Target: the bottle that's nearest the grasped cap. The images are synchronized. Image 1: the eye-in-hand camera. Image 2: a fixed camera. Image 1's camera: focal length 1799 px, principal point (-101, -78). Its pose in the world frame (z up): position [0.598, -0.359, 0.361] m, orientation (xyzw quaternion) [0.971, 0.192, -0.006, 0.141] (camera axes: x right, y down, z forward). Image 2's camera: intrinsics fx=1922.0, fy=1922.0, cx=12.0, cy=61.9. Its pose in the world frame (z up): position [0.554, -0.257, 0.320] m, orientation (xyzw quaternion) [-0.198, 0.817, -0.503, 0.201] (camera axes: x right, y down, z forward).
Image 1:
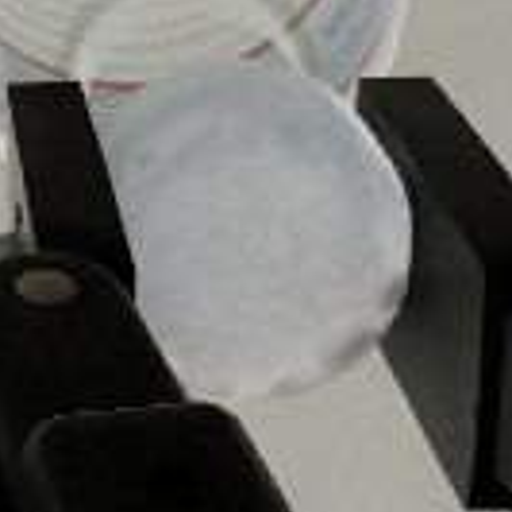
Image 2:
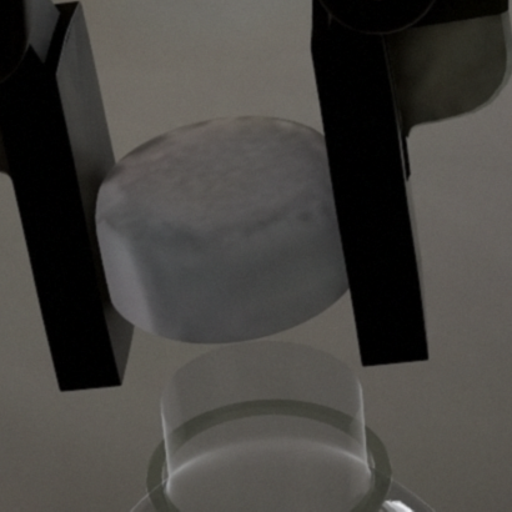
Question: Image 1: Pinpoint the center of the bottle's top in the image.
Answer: (195, 125)
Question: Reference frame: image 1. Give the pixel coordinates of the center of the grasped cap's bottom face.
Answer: (228, 209)
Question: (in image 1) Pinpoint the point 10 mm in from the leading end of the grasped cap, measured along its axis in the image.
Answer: (251, 252)
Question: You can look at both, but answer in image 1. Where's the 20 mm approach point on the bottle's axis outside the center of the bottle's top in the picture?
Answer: (216, 212)
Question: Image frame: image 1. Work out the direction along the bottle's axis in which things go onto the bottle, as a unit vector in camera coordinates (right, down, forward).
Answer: [0.07, -0.27, 0.96]
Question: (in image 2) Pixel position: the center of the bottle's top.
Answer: (260, 396)
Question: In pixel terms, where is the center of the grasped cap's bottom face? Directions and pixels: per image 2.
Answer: (235, 266)
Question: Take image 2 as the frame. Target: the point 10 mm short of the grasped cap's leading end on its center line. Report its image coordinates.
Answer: (219, 189)
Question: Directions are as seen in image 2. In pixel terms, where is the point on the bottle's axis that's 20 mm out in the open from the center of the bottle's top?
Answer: (246, 241)
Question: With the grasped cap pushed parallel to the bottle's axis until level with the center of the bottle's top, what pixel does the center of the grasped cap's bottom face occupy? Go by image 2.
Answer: (247, 388)
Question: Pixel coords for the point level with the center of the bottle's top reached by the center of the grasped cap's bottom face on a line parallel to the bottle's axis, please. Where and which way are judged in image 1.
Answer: (210, 139)
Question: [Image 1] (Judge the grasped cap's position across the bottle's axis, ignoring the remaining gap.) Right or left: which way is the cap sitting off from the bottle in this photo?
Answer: right
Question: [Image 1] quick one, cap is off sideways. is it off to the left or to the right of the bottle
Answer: to the right
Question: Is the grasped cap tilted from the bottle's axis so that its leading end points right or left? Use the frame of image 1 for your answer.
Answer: left
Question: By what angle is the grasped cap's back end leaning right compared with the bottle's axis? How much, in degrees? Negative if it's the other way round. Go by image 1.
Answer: 6
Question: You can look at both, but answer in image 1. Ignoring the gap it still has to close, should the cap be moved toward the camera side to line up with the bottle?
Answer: Yes
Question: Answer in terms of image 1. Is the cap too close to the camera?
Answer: No.
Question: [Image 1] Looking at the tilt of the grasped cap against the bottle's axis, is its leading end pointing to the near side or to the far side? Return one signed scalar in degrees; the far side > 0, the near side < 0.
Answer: 2
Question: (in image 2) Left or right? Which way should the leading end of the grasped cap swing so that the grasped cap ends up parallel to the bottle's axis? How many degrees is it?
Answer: left, 5°
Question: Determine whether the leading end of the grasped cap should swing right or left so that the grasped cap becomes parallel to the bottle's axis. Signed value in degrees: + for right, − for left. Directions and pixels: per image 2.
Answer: -5
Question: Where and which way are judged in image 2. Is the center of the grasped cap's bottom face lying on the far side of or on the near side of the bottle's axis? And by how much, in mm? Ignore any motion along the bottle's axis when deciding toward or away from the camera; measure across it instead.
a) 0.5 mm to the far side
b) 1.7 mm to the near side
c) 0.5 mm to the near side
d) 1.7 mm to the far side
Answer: d
